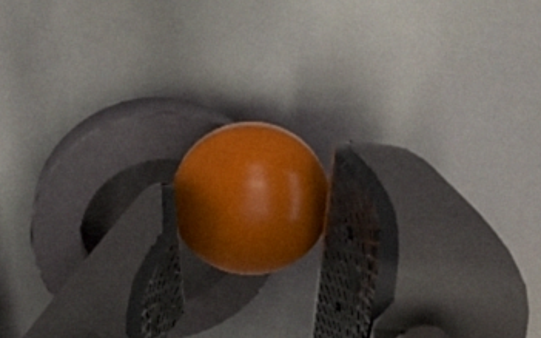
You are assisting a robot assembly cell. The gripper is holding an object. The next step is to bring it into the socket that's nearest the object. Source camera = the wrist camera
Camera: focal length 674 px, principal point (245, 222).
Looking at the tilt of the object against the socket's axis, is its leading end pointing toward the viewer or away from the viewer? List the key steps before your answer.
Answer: If it were straight, the object would be seen about 27° from end-on
It's seen about 22° from end-on
Its back end leans 27 - 22 = 5° toward the viewer, so its leading end points away from the viewer
Answer: Away

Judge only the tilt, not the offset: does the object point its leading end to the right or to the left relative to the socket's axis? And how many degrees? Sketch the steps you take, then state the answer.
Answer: Leading end at (250, 191)
10 mm back along its center line: (250, 212)
If it were straight, that would be at (262, 212)
The difference has a component of 11.1 px to the left
At about 5.42 px/mm, that's 11.1 / 5.42 = 2.0 mm
Its back end leans asin(2.0 / 10) = 12° that way, so its leading end points to the right
Answer: Right, 12°

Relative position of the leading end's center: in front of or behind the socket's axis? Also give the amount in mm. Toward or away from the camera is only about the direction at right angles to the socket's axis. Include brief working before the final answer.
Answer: Leading end at (250, 191), socket at (163, 236)
Gap along the axis ≈ 6.2 mm
Pushed straight in, it lands at (243, 180)
Its miss has a component of 21.6 px toward the viewer
Scale that way ≈ 4.36 px/mm
Offset = 21.6 / 4.36 = 5.0 mm
Answer: In front, 5.0 mm
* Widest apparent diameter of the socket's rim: 164 px
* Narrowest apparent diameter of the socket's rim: 145 px
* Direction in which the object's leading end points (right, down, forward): [0.00, -0.41, 0.91]
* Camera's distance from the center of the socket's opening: 14.1 cm
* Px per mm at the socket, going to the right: 4.8
